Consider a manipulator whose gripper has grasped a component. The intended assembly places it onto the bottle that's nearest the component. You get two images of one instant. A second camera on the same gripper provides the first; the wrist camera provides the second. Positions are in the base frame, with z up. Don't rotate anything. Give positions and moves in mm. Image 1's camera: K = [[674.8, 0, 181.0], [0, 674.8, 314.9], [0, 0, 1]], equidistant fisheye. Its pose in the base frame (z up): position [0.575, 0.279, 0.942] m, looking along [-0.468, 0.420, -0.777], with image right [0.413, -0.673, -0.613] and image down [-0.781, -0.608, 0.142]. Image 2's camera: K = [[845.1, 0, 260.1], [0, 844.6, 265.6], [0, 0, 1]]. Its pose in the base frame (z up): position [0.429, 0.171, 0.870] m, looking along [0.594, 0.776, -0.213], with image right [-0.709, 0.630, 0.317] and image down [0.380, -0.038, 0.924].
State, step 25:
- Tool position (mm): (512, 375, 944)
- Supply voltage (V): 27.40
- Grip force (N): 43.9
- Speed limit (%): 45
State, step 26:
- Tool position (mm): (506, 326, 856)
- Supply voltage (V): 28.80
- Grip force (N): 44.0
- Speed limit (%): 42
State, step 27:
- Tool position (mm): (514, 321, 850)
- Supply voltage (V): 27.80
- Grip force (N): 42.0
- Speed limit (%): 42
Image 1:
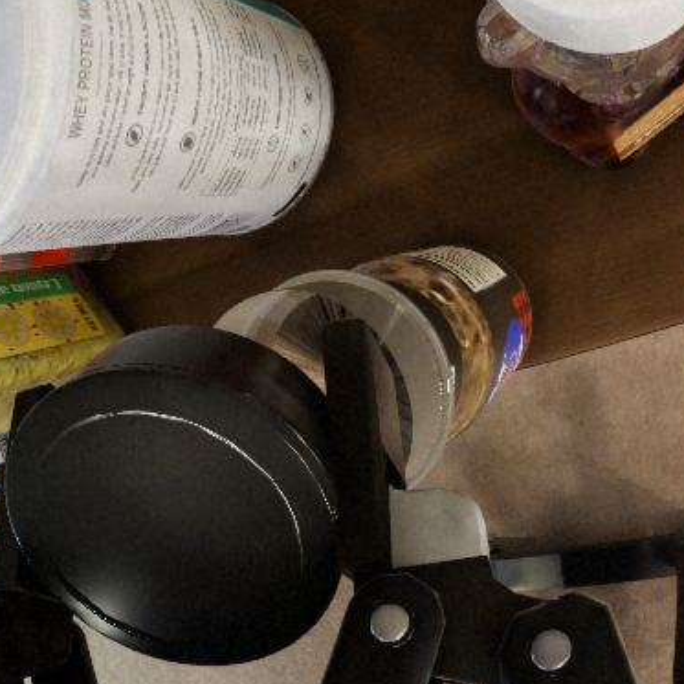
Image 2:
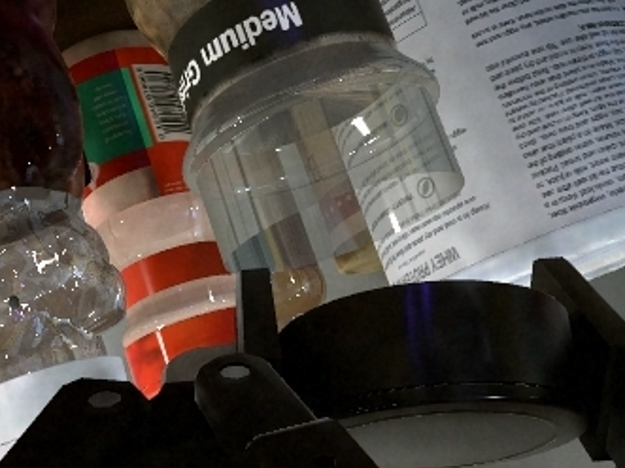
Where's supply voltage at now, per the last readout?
27.80 V
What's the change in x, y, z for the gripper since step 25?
(2, -54, -94)
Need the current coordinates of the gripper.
(514, 321, 850)
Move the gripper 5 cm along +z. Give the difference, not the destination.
(0, 0, 50)
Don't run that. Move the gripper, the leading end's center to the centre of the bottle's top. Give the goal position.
(520, 320, 808)
